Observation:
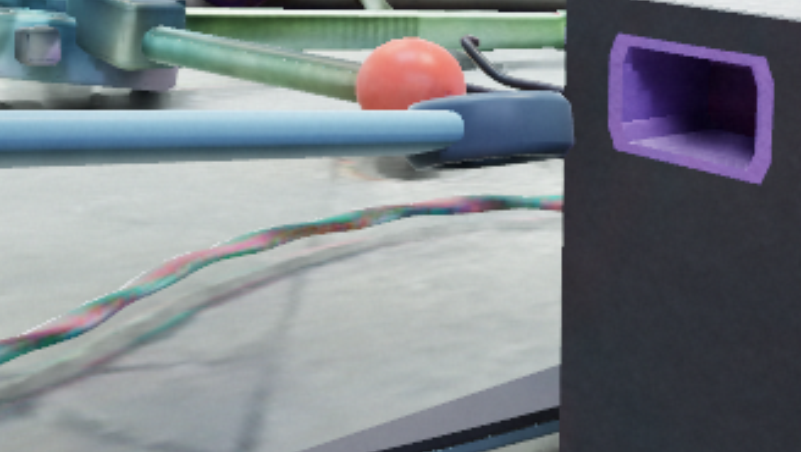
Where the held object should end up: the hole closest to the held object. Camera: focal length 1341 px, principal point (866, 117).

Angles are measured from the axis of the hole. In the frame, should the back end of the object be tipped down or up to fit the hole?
down

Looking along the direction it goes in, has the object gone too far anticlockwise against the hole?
Yes

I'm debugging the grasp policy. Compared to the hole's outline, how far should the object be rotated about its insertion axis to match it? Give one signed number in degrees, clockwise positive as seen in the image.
16°

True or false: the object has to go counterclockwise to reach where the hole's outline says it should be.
False.

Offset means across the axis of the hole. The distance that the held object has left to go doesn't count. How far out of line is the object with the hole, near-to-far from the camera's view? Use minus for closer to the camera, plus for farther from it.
+1.8 mm

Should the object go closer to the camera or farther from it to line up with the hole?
Closer

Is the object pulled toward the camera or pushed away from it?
pushed

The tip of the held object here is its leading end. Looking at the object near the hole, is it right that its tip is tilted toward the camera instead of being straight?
No

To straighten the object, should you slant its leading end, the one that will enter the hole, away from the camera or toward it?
toward

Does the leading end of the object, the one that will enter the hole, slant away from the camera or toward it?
away

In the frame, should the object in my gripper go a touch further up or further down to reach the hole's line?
up

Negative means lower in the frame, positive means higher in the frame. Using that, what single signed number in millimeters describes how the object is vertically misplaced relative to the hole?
-0.6 mm

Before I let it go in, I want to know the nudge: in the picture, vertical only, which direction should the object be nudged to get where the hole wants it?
Up
